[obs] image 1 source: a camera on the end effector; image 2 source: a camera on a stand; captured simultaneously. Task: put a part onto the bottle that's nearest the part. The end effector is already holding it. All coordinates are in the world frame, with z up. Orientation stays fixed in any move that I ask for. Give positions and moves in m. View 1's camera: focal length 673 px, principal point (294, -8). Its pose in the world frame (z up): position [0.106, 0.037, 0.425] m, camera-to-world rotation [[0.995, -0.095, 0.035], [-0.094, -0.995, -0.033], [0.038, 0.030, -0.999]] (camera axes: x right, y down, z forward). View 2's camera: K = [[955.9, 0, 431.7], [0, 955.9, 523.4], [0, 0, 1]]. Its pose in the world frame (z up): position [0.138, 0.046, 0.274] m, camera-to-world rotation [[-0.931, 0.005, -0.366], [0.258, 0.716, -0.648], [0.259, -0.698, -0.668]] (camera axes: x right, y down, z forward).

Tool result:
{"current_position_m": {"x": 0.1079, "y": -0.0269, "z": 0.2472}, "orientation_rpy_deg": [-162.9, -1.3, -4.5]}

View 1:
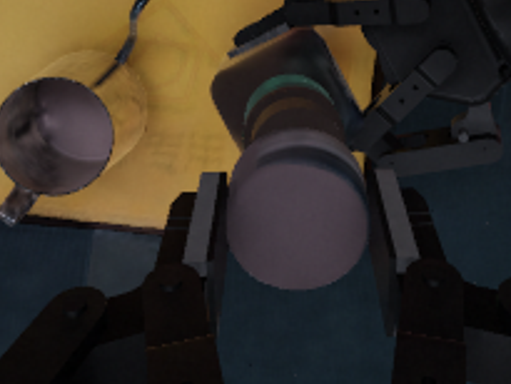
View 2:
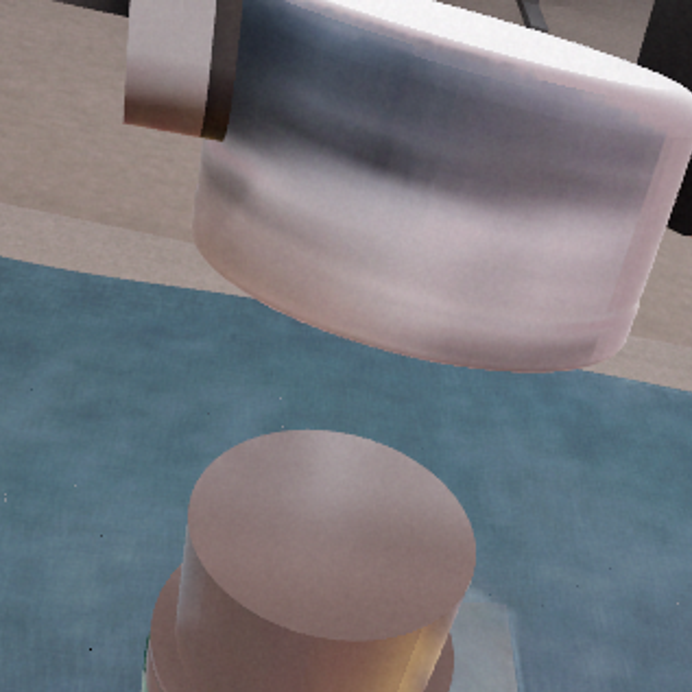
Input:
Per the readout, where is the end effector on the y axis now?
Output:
-0.0269

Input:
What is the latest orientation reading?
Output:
[-162.9, -1.3, -4.5]

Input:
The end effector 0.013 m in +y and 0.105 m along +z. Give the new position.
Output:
{"x": 0.1079, "y": -0.0139, "z": 0.3522}
